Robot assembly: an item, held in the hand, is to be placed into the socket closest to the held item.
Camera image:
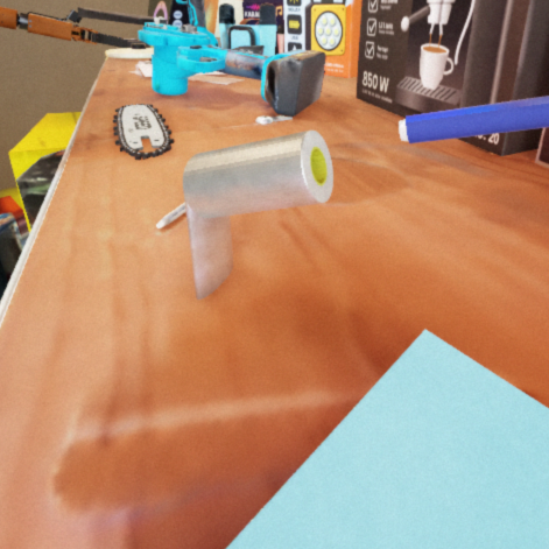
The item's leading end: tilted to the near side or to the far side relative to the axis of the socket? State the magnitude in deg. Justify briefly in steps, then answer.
If it were straight, the item would be seen about 79° from end-on
It's seen about 80° from end-on
Its rear end leans 80 - 79 = 1° to the far side, so its leading end points to the near side
=> Near side, 1°
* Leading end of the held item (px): (400, 131)
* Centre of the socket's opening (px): (319, 166)
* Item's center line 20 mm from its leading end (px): (461, 123)
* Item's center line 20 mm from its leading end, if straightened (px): (461, 119)
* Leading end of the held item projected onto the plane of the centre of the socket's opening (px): (312, 147)
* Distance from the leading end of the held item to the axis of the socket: 7.7 mm
